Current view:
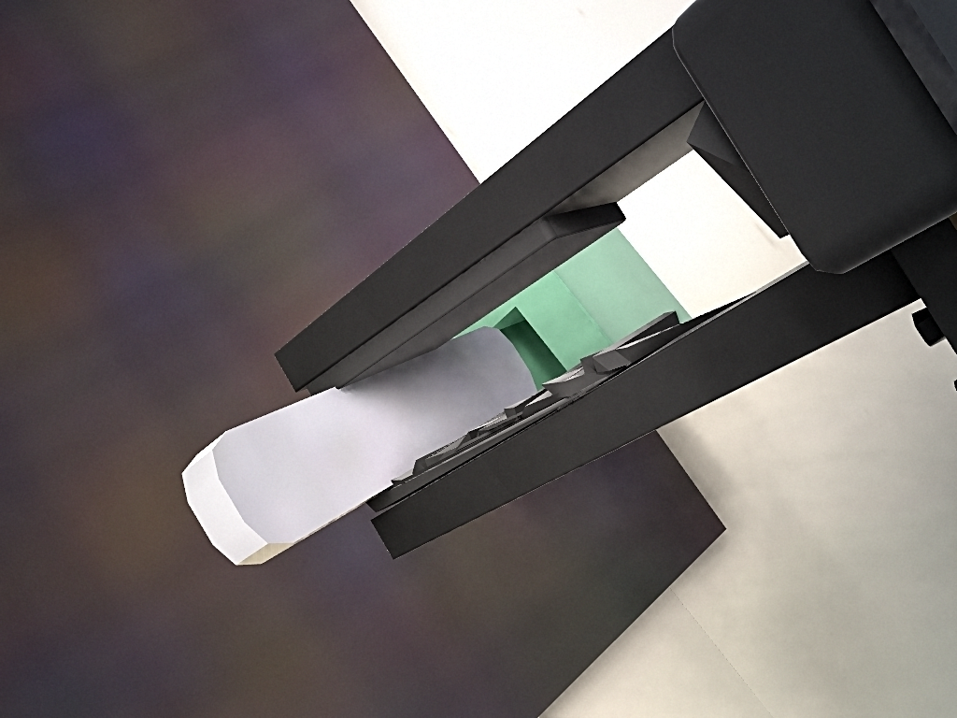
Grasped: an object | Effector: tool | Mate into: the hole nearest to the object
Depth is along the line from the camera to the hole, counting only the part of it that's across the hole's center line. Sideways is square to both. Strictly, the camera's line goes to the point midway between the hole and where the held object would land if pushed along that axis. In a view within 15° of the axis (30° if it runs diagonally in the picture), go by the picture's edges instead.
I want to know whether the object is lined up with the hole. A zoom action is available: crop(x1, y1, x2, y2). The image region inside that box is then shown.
crop(240, 230, 610, 600)
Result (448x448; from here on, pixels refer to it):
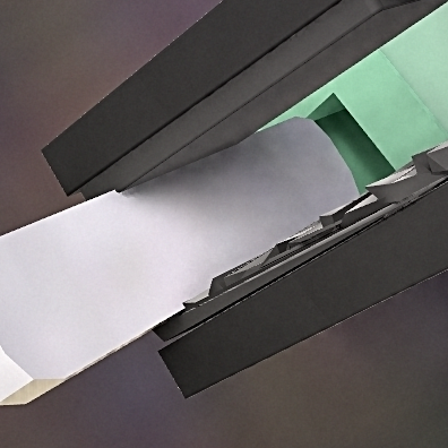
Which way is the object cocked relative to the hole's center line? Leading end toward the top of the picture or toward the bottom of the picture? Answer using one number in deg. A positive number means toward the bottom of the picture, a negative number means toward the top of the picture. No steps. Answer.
-1
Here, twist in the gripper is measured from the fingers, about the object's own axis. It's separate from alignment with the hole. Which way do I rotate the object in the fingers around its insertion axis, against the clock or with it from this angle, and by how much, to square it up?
With the clock, 2°
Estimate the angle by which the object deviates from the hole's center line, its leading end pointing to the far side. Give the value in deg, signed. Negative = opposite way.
-4
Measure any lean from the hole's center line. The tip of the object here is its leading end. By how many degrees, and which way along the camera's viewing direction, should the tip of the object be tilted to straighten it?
4° away from the camera
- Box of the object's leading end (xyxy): [285, 117, 363, 213]
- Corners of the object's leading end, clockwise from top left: (285, 140), (316, 117), (363, 191), (331, 213)
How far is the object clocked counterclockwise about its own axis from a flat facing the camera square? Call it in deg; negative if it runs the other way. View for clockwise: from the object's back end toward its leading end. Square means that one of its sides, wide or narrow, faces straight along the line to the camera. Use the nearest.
7
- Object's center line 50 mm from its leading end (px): (123, 265)
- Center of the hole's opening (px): (349, 156)
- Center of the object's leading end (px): (324, 165)
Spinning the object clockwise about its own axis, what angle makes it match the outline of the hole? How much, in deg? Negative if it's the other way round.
-7
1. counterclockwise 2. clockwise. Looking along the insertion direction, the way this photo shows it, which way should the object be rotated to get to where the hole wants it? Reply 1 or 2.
1
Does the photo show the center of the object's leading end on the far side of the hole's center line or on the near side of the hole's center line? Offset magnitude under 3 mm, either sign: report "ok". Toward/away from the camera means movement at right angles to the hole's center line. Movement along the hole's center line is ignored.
ok
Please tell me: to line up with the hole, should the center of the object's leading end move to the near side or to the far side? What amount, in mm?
Near side, 0.4 mm
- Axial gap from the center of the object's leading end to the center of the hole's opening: 8.4 mm
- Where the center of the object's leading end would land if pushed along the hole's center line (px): (346, 155)
